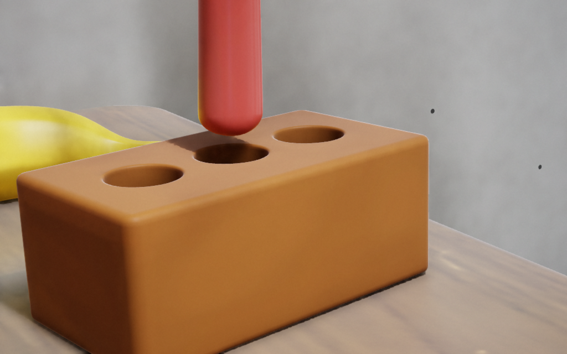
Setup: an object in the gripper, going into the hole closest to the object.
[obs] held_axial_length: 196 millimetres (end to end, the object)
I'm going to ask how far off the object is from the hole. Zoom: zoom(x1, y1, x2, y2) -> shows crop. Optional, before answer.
zoom(80, 0, 350, 270)
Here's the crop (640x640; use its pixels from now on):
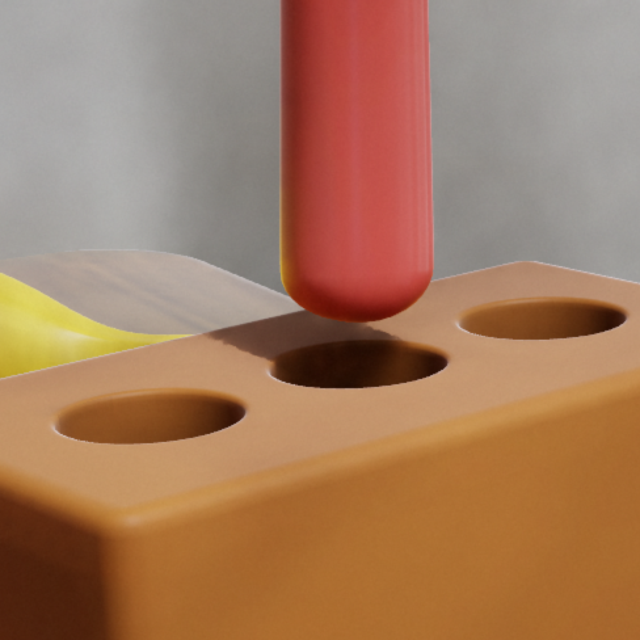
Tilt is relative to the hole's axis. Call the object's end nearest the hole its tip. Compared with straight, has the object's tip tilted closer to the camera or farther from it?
Closer to the camera.
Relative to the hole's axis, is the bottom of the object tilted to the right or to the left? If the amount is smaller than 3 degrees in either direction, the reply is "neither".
neither
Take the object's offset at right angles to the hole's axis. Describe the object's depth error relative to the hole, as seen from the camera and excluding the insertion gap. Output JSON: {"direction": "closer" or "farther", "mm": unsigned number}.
{"direction": "farther", "mm": 3.1}
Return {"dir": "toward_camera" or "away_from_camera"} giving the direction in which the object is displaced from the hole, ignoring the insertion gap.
{"dir": "away_from_camera"}
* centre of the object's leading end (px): (358, 320)
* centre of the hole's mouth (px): (358, 364)
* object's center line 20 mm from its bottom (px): (350, 142)
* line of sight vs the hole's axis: 76 degrees
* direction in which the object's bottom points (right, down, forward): [0.03, 0.99, 0.16]
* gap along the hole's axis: 4.3 mm
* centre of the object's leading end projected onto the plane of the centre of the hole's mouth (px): (359, 357)
